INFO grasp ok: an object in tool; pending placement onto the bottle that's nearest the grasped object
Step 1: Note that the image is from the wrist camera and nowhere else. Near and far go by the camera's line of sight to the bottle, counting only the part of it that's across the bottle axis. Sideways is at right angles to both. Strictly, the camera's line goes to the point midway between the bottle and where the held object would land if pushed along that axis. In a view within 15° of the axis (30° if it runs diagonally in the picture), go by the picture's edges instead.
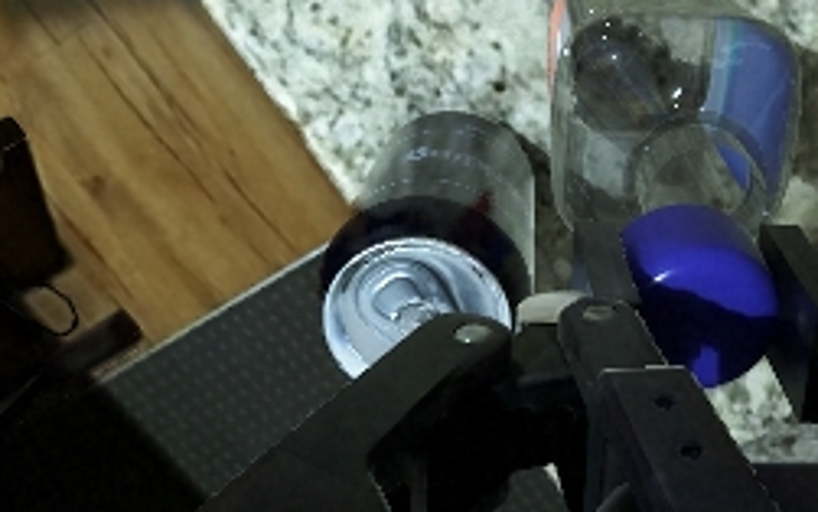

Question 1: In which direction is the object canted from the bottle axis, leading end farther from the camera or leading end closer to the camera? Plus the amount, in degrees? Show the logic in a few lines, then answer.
Leading end at [678, 274]
20 mm back along its center line: [700, 331]
If it were straight, that would be at [695, 323]
The difference has a component of 9.3 px farther from the camera
At about 4.96 px/mm, that's 9.3 / 4.96 = 1.9 mm
Its back end leans asin(1.9 / 20) = 5° that way, so its leading end points closer to the camera
Final answer: 5° closer

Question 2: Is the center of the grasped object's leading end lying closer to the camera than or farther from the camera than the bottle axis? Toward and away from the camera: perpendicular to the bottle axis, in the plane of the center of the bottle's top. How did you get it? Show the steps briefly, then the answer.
Leading end at [678, 274], bottle at [705, 204]
Gap along the axis ≈ 13.3 mm
Pushed straight on, it lands at [669, 247]
Its miss has a component of 27.0 px farther from the camera
Scale that way ≈ 4.39 px/mm
Offset = 27.0 / 4.39 = 6.2 mm
Final answer: farther

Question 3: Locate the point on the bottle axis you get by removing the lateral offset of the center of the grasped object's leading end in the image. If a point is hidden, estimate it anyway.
[717, 229]

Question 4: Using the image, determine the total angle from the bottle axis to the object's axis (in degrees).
5
